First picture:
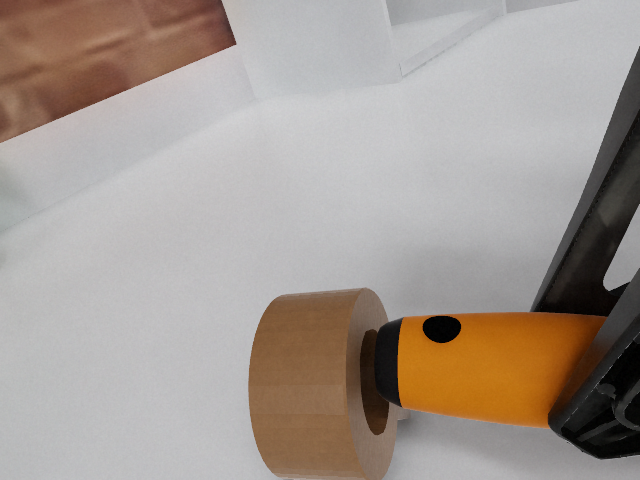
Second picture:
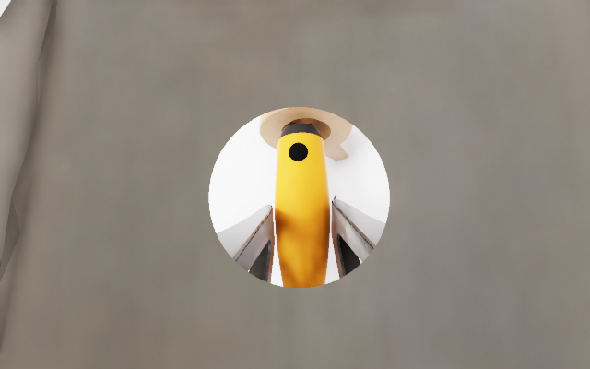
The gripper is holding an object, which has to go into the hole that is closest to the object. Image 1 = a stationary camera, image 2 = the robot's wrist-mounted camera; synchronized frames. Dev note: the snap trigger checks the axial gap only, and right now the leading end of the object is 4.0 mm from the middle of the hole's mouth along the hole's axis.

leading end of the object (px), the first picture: (380, 360)
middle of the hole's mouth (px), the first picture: (375, 380)
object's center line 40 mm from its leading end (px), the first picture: (551, 369)
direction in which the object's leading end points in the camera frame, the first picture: [-0.95, 0.02, 0.31]
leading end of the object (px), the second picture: (300, 130)
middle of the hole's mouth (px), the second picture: (305, 133)
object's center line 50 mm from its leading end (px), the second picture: (302, 230)
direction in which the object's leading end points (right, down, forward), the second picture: [-0.02, -0.97, 0.23]
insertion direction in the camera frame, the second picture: [-0.02, -0.94, 0.33]
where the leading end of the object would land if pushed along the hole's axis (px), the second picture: (300, 123)
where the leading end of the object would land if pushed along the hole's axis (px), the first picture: (365, 360)

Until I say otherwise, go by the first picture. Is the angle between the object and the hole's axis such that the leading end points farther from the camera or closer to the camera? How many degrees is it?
closer, 3.9°

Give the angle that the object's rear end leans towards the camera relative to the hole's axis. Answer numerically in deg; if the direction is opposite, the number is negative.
-3.9

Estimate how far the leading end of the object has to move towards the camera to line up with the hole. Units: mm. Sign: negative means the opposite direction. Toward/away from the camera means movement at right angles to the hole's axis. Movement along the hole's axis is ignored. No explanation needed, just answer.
-9.0

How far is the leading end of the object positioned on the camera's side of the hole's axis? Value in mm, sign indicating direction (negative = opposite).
9.0
